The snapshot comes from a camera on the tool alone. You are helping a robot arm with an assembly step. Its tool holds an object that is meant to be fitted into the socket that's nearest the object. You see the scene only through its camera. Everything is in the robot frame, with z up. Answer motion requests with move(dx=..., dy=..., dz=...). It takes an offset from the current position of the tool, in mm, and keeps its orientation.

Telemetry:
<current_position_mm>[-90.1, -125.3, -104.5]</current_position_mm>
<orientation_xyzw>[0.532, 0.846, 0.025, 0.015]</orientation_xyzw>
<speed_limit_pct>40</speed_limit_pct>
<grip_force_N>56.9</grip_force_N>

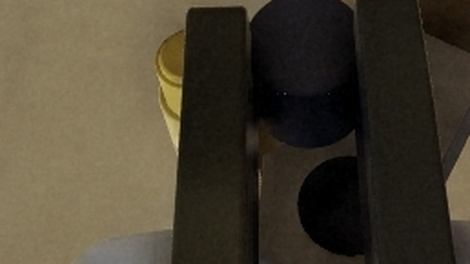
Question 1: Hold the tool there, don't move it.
move(dx=0.0, dy=0.0, dz=0.0)
